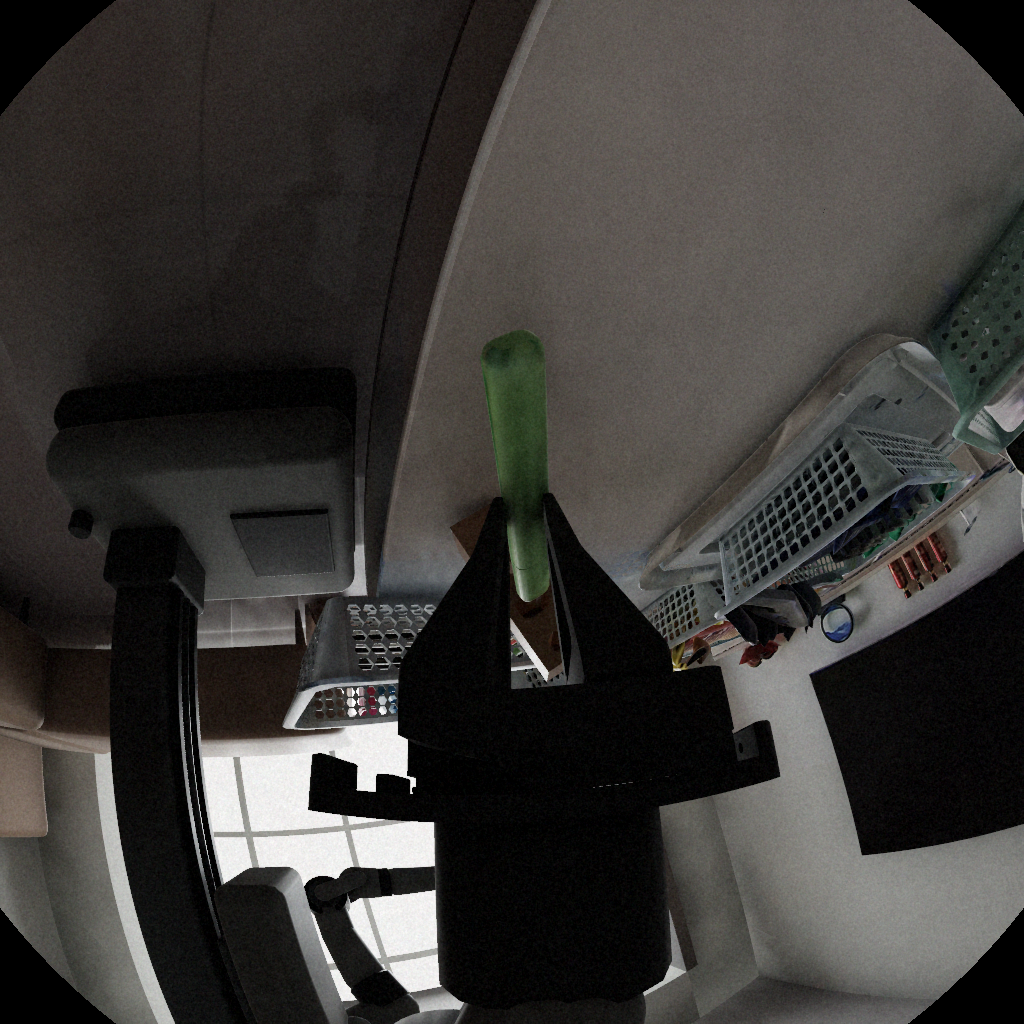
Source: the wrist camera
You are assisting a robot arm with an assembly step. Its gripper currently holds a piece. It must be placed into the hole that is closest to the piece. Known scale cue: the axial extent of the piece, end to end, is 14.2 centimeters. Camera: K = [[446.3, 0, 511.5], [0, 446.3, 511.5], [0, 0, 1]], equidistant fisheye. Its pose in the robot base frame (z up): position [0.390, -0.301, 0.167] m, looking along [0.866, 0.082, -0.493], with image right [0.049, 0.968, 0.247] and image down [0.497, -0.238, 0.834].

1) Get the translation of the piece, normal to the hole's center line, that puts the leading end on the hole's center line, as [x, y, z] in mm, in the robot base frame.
[0.0, -0.1, -0.1]
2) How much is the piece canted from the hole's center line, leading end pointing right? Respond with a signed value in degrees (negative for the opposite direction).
1
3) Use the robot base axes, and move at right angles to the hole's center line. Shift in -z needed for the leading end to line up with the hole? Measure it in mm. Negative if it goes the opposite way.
0
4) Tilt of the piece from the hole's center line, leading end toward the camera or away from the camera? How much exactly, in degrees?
Toward, 5 deg
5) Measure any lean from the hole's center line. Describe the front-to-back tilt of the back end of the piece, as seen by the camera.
Leaning away from the camera
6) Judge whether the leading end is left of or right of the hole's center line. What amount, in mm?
0 mm
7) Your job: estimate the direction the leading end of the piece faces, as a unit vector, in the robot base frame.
[1.00, 0.00, 0.09]
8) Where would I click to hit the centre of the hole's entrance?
(533, 603)
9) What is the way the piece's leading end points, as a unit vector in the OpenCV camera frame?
[0.07, 0.57, 0.82]
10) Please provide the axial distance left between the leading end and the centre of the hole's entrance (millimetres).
20 mm
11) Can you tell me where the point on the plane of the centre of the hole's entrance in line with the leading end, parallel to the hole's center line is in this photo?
(533, 603)
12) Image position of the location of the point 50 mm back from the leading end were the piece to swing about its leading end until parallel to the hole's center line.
(532, 549)
